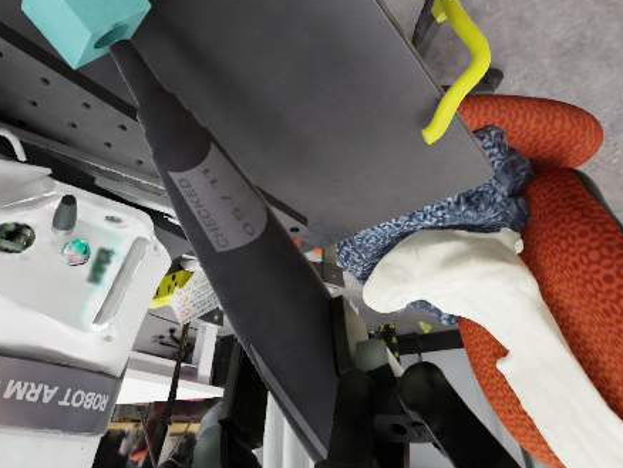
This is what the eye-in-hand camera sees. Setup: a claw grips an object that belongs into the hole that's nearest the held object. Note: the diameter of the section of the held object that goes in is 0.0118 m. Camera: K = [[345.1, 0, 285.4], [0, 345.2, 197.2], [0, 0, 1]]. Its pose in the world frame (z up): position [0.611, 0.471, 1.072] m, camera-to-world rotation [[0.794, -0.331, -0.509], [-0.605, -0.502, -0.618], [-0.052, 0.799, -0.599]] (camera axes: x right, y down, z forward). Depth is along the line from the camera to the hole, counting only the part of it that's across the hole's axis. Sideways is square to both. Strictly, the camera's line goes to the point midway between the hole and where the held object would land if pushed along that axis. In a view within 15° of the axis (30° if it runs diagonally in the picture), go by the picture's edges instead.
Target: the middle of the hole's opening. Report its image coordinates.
(111, 36)
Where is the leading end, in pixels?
(121, 46)
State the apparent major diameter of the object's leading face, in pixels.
25 px
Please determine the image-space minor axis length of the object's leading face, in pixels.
13 px
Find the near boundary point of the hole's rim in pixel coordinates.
(108, 31)
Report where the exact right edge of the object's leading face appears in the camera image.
(131, 41)
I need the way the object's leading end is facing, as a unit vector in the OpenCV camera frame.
[-0.51, -0.86, -0.06]
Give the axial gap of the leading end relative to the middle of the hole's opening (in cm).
0.48 cm
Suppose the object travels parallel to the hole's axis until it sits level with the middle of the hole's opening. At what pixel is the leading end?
(112, 36)
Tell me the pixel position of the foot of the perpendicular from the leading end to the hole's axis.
(120, 47)
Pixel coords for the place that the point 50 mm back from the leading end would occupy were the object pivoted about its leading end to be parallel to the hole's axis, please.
(196, 142)
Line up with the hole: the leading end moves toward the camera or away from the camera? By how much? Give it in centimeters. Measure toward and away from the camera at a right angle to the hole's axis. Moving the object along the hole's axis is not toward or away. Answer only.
toward, 0.06 cm
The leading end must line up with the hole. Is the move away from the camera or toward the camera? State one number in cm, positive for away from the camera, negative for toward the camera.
-0.06
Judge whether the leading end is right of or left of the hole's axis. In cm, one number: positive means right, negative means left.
0.04
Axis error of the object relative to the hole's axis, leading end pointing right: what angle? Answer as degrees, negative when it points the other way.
7
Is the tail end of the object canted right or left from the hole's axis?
left
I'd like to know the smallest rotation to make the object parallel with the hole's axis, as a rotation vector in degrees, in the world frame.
[17, -2, -5]
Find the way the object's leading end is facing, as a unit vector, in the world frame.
[-0.09, 0.78, -0.62]
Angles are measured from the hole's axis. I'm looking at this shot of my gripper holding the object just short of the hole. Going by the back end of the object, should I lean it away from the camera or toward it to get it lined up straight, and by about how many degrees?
Away from the camera, 17°
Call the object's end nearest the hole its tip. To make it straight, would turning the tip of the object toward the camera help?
Yes
